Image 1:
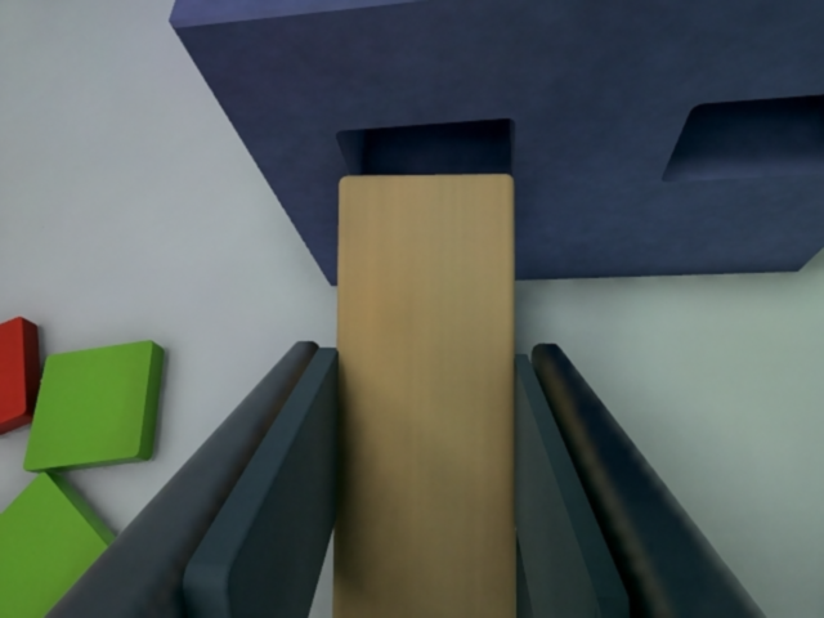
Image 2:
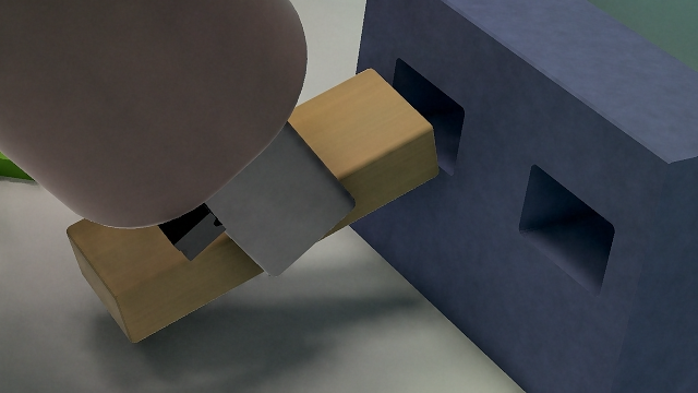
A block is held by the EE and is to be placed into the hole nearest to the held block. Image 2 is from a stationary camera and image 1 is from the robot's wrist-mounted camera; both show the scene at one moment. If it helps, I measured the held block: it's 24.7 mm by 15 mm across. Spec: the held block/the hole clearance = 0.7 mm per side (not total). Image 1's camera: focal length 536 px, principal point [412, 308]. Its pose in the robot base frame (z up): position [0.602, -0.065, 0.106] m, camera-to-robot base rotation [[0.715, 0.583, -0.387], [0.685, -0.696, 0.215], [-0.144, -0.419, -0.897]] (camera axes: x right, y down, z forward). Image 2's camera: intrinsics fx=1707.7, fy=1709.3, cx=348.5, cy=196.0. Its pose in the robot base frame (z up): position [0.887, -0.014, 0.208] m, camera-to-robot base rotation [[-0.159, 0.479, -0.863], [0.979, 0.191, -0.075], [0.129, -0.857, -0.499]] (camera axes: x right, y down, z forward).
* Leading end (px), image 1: [427, 188]
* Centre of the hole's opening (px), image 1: [429, 162]
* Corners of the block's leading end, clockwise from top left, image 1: [337, 173], [515, 171], [503, 200], [355, 201]
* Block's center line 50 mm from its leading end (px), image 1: [425, 522]
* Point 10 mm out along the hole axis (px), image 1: [427, 216]
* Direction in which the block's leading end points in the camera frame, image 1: [0.01, -1.00, 0.06]
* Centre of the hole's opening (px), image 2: [424, 116]
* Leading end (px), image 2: [406, 119]
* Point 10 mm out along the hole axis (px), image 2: [386, 123]
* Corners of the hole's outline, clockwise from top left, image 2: [397, 55], [465, 109], [453, 177], [386, 121]
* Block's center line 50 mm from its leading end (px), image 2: [205, 228]
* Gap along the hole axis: 5 mm
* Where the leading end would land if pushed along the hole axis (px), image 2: [424, 116]
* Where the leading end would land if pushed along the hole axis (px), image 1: [428, 163]
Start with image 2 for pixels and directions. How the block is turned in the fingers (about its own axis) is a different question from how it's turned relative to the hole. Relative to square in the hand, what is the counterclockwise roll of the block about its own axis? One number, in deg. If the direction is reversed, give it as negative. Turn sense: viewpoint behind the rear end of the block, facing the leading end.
0
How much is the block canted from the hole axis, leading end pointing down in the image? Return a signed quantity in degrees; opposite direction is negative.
-17
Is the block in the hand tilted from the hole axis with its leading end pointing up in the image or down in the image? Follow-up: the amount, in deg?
Up, 17°
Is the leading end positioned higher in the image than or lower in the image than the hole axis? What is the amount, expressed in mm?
0 mm
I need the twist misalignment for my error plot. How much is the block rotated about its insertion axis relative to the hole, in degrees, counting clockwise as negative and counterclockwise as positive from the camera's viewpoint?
-5°
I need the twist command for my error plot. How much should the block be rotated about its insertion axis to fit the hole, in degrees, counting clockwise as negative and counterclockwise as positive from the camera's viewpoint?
5°
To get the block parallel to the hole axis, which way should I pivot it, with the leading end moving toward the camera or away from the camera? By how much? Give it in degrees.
Away, 13°
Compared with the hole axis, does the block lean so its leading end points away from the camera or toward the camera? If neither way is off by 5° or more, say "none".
Toward
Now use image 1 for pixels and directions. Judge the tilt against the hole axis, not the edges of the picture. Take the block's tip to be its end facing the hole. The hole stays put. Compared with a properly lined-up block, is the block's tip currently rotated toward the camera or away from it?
The tip is rotated 21° toward the camera.
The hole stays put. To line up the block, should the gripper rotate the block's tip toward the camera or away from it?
Rotate the tip 21° away from the camera.
